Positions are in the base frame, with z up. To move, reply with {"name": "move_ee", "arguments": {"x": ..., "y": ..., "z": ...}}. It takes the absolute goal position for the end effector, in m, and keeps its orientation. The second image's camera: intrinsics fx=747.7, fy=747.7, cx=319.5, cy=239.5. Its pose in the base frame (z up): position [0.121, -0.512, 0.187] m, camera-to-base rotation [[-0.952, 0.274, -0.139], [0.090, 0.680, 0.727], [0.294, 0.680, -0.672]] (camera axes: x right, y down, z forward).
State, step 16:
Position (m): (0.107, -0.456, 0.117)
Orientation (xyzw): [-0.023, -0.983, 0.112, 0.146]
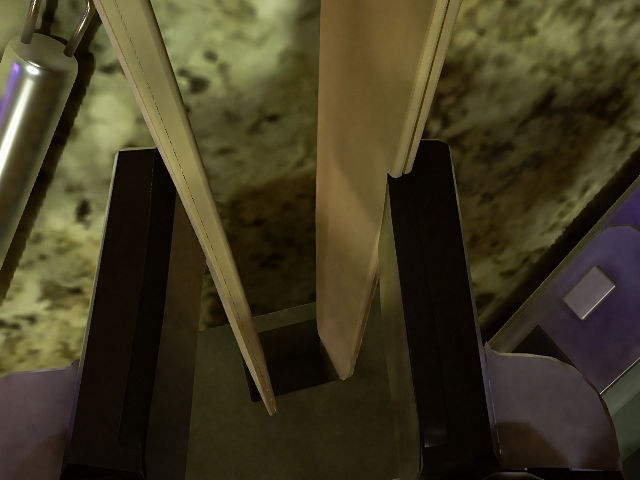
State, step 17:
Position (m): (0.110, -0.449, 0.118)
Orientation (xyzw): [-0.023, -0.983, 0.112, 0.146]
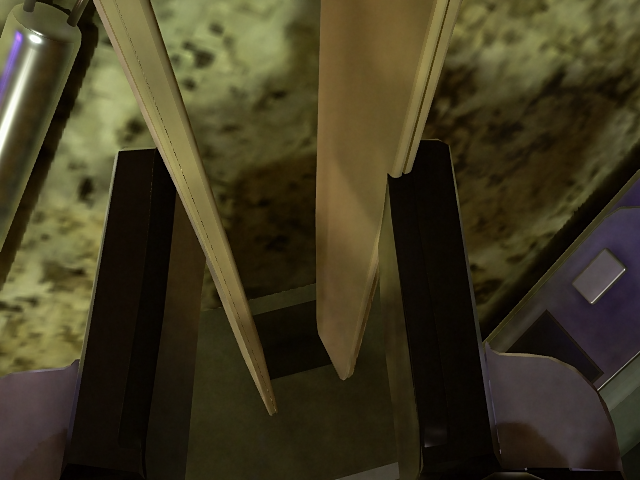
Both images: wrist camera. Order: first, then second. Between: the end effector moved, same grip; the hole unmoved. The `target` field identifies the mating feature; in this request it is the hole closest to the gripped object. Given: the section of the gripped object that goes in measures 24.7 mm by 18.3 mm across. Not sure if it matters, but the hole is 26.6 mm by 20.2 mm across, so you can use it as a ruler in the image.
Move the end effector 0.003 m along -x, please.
{"name": "move_ee", "arguments": {"x": 0.107, "y": -0.449, "z": 0.118}}
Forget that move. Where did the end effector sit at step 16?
(0.107, -0.456, 0.117)
